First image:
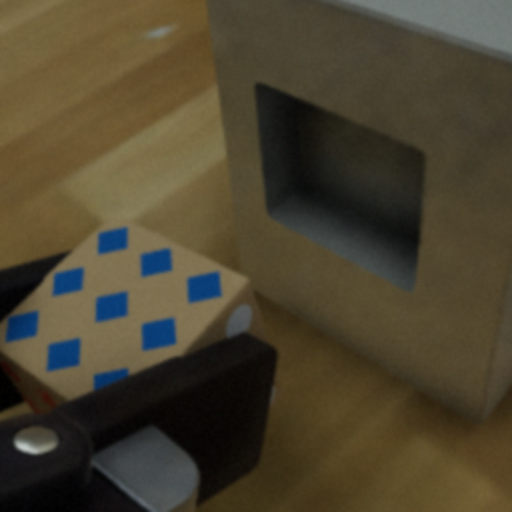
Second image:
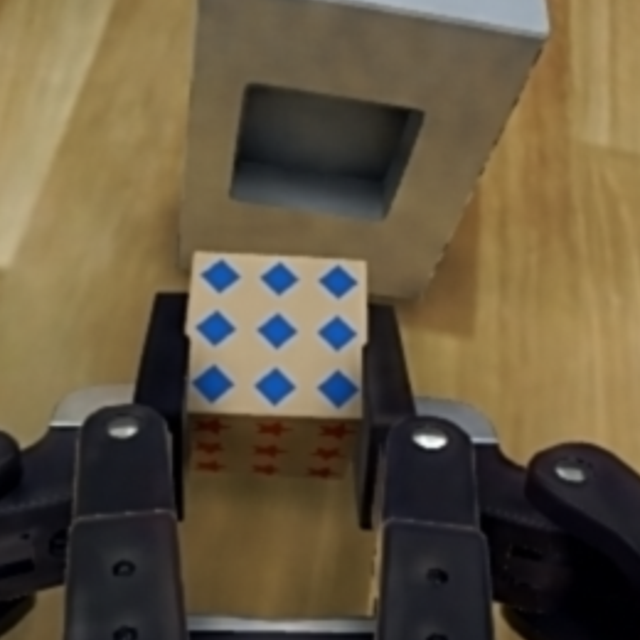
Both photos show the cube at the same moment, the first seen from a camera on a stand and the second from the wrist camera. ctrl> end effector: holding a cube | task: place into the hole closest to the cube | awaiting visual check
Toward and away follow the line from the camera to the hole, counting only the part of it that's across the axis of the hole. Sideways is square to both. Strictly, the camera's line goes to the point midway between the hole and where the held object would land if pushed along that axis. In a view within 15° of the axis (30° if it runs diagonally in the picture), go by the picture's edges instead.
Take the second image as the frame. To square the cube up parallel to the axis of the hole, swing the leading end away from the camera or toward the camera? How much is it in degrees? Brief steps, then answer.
If it were straight, the cube would be seen about 56° from end-on
It's seen about 60° from end-on
Its tail end leans 60 - 56 = 4° away from the camera, so its leading end points toward the camera
Final answer: Away, 4°

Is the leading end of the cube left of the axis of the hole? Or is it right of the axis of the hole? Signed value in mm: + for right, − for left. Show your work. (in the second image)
Leading end at (278, 294), hole at (321, 158)
Gap along the axis ≈ 28.9 mm
Pushed straight in, it lands at (286, 176)
Its miss has a component of 33.6 px left
Scale that way ≈ 5.0 px/mm
Offset = 33.6 / 5.0 = 6.7 mm
Final answer: -6.7

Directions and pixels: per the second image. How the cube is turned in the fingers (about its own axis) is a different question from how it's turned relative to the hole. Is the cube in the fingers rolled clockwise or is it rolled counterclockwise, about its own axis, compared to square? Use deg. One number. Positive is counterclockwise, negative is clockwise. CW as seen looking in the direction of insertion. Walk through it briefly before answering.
Across its leading end, its midline runs from (197, 288) to (358, 300)
Square in the fingers, that would run from (197, 288) to (358, 299)
So it's rolled about 1° clockwise
Final answer: -1

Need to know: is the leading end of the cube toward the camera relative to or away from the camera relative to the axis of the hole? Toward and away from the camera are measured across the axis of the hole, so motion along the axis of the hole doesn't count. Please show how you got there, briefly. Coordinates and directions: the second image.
The second image: leading end at (278, 294), hole at (321, 158)
The first image: leading end at (203, 300), hole at (335, 188)
Let g be the gap along the axis, d the offset away from the second image's camera, and s the offset to the right in the second image
s ≈ -6.7 mm
In the second image it looks 25.3 mm out along the axis: 0.73 g + 0.68 d + 0.02 s = 25.3
In the first image it looks -1.2 mm across the axis (down is positive): 0.64 d + 0.77 s = -1.2
Solving: g = 29.1 mm, d = 6.2 mm
Final answer: Away

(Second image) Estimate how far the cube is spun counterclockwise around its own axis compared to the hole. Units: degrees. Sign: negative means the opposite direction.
+5
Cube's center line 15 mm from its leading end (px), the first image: (142, 362)
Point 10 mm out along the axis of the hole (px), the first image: (299, 221)
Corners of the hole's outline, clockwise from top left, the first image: (253, 79), (426, 151), (414, 295), (266, 216)
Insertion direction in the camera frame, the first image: [0.68, -0.56, 0.48]
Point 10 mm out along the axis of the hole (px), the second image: (319, 197)
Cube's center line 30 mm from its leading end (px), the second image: (267, 446)
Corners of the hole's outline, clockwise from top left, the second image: (245, 81), (427, 110), (385, 222), (227, 200)
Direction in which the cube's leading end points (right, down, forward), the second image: [0.04, -0.89, 0.46]
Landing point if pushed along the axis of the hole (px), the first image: (309, 203)
